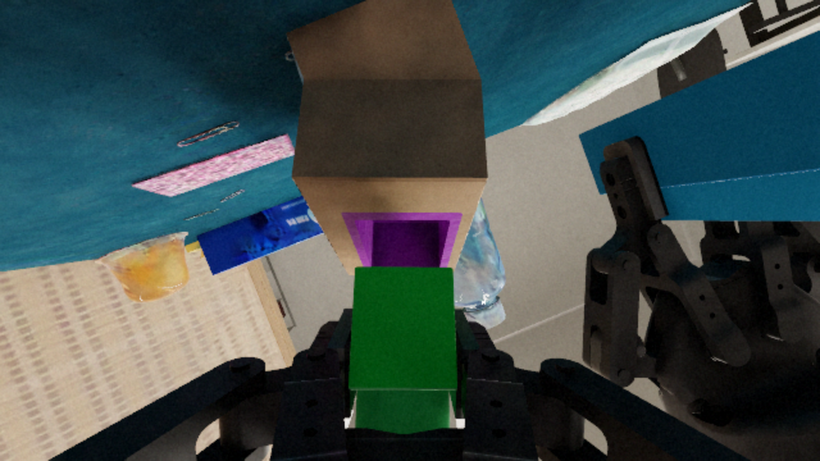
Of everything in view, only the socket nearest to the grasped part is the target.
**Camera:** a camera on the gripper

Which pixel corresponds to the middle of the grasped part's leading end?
x=403, y=288

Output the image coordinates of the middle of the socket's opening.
x=404, y=248

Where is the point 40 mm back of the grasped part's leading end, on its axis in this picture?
x=402, y=402

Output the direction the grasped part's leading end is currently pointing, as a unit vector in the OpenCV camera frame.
[0.00, -0.93, 0.36]

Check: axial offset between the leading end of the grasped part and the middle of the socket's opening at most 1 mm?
no

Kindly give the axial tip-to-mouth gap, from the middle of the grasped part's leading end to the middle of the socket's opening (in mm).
23.1 mm

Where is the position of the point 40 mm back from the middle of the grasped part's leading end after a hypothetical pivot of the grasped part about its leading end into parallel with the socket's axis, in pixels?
x=401, y=402

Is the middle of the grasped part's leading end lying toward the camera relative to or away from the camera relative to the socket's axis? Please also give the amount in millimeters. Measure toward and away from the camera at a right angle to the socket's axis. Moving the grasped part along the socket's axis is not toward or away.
toward, 20.5 mm

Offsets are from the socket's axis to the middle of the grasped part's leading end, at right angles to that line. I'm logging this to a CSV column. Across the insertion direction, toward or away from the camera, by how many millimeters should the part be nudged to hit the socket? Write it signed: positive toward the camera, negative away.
-20.5

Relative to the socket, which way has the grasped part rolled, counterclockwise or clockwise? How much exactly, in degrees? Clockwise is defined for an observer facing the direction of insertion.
clockwise, 2°

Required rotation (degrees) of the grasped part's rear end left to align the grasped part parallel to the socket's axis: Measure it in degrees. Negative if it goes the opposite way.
0
